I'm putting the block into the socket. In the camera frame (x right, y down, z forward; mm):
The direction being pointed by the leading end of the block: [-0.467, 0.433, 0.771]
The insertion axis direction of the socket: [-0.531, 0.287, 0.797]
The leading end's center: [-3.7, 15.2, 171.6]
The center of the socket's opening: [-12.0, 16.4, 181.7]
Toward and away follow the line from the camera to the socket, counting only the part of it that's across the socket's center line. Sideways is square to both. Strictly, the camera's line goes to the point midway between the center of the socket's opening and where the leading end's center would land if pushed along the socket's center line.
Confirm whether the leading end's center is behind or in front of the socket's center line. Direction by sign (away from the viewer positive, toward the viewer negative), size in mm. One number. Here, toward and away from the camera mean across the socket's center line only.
+0.5

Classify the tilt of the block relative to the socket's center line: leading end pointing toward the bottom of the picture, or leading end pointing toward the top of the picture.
Down

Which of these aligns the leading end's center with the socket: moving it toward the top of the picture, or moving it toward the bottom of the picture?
Up
